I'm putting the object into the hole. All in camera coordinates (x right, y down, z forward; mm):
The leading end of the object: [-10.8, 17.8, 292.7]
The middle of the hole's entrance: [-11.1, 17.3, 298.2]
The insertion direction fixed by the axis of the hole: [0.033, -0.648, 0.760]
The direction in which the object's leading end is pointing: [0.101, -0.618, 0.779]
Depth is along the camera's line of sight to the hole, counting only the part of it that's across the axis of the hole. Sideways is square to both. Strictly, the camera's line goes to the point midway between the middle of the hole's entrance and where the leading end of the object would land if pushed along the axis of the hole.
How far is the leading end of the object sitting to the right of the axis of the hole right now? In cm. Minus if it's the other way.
0.02

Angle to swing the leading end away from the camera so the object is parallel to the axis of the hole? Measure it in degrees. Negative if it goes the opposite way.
-1.7

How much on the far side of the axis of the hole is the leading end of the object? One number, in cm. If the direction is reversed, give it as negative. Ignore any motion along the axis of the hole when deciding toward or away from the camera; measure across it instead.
-0.33

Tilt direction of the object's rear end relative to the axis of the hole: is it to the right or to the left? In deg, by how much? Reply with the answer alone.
Left, 4.0°
